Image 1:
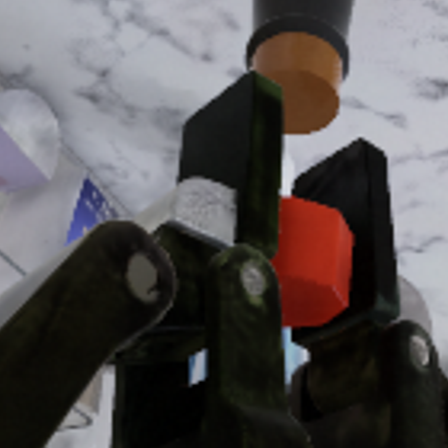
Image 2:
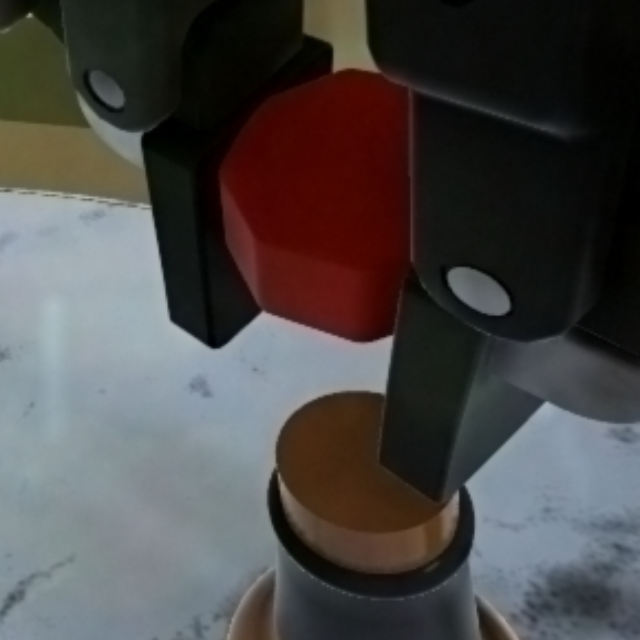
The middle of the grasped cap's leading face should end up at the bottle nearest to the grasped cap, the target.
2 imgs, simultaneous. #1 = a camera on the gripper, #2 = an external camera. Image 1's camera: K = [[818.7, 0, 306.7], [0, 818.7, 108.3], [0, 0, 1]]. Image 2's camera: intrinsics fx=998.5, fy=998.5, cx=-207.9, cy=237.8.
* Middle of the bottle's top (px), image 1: (293, 103)
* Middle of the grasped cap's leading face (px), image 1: (284, 230)
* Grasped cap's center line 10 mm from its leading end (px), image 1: (281, 281)
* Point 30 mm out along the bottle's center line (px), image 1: (284, 214)
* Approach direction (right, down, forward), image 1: [0.05, -0.71, 0.70]
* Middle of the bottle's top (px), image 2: (363, 458)
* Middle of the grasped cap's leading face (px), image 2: (355, 238)
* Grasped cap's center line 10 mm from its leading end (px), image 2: (355, 181)
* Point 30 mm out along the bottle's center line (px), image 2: (357, 310)
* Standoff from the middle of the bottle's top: 37 mm
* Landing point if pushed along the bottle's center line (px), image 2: (363, 428)
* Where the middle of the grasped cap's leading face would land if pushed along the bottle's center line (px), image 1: (296, 89)

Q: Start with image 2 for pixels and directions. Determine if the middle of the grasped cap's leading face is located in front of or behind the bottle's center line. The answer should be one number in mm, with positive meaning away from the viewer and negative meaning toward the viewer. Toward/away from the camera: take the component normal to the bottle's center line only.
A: 4

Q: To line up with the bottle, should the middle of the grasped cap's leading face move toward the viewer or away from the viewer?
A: Toward

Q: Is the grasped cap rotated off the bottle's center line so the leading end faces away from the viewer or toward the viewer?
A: Away

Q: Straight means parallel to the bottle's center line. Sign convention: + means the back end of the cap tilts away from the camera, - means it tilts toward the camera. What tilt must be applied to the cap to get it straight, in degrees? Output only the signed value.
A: +8

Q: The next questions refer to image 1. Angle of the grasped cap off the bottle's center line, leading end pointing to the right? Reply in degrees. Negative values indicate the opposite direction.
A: -1

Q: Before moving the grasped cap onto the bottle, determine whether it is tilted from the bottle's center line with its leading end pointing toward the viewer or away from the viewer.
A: Toward

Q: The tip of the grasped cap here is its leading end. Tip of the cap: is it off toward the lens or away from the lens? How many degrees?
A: Toward the lens, 8°
